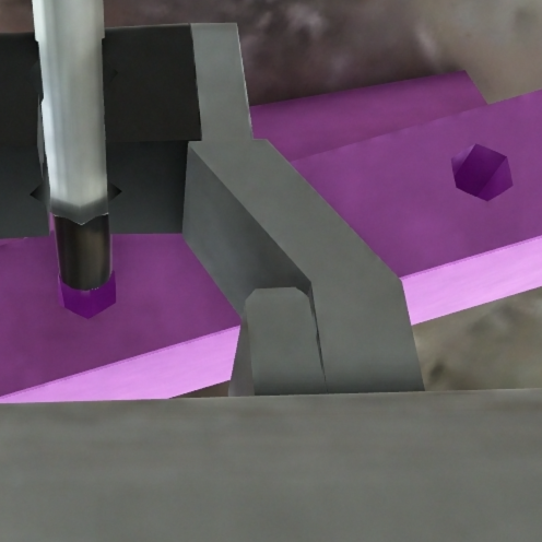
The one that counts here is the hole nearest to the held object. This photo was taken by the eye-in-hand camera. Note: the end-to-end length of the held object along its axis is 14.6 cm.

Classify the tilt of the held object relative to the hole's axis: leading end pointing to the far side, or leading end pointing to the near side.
Near side

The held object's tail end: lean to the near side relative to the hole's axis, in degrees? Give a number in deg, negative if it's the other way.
-27

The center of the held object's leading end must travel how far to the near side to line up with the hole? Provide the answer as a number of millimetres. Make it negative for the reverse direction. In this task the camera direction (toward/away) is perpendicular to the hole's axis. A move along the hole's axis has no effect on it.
-7.6

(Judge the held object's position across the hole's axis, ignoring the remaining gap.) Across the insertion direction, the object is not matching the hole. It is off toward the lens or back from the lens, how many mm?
Toward the lens, 7.6 mm.

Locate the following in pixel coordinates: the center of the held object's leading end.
(85,277)

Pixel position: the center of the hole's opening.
(86,287)

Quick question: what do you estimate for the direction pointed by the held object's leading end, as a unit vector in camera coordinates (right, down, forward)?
[0.06, 0.78, 0.62]

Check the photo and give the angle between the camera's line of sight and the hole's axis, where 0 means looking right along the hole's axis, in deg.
19

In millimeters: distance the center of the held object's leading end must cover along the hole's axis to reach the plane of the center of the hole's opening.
26.6 mm

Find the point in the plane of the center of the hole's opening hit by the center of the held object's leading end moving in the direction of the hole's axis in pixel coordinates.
(92,335)

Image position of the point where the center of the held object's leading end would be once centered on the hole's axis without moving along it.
(79,223)

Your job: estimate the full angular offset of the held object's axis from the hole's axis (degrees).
27
